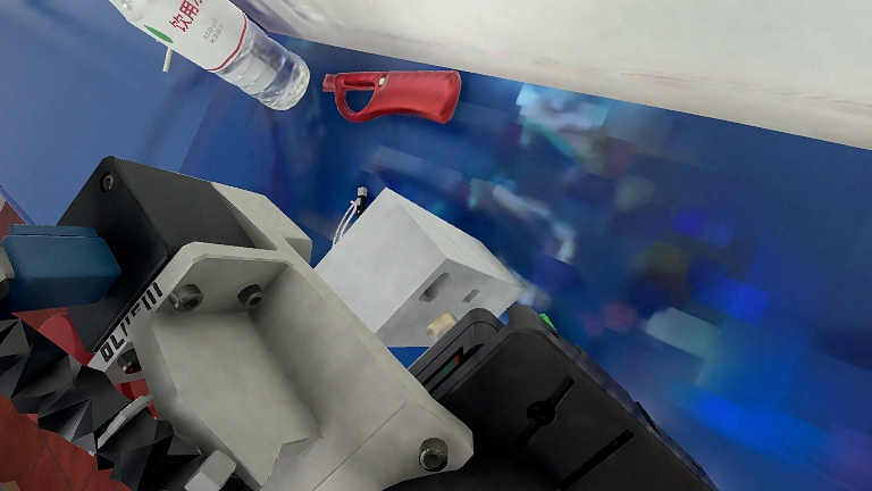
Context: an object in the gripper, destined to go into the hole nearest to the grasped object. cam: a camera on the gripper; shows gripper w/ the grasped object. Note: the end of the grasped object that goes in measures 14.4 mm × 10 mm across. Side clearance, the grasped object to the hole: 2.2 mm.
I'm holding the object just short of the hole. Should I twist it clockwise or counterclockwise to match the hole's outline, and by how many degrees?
Counterclockwise, 10 degrees.
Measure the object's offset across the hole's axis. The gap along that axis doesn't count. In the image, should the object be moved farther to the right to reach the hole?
Yes
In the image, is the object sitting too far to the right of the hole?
No
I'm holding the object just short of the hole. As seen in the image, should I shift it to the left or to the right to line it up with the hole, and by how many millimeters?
To the right, 9.2 mm
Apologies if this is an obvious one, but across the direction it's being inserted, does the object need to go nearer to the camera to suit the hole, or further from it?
nearer
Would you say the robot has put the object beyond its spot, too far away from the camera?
Yes
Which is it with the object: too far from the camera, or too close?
Too far from the camera, 4.3 mm.
